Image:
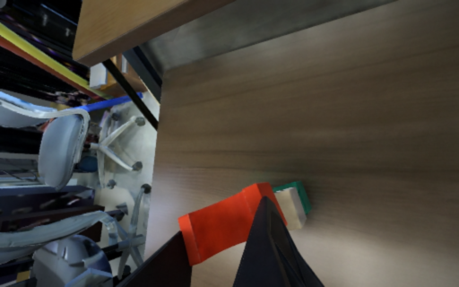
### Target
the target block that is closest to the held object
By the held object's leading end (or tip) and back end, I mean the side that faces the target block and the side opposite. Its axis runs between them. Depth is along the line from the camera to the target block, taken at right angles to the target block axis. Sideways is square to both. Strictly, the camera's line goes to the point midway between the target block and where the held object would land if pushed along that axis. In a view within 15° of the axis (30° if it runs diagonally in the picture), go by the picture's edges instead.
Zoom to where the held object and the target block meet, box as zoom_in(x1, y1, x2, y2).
zoom_in(180, 117, 350, 287)
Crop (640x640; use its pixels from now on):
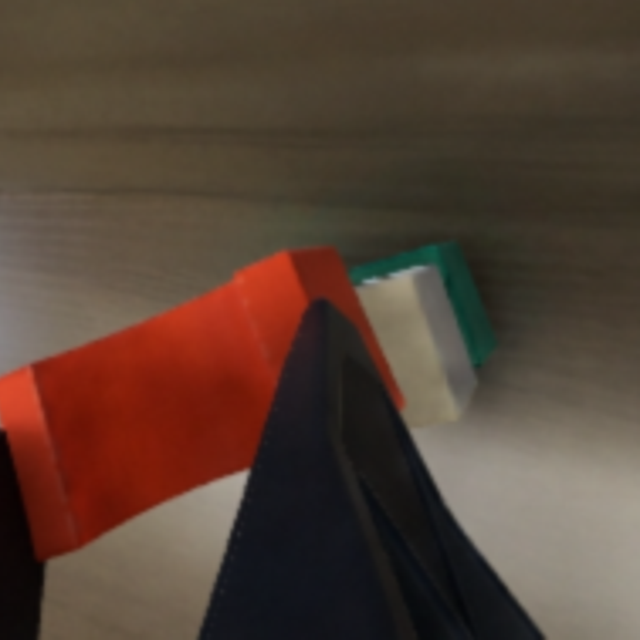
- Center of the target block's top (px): [297, 374]
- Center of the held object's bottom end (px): [226, 376]
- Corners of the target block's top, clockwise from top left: [165, 334], [411, 271], [463, 423], [195, 465]
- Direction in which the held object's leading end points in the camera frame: [0.44, 0.17, 0.88]
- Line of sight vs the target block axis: 24°
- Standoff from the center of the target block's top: 26 mm
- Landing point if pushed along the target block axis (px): [279, 353]
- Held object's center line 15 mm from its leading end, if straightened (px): [186, 393]
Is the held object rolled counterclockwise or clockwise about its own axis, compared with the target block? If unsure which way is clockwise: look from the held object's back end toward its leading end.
Counterclockwise
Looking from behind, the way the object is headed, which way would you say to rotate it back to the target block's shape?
Clockwise.
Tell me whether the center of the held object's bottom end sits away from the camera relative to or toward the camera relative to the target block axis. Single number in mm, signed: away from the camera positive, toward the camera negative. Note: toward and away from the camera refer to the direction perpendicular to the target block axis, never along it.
2
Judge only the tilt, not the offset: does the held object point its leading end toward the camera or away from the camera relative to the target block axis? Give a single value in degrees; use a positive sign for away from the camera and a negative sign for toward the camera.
4
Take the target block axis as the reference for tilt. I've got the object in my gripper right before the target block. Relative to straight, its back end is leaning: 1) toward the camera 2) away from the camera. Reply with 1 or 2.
1
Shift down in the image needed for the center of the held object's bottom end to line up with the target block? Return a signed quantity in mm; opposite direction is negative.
5
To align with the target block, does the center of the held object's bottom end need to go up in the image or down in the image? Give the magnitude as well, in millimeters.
5 mm down
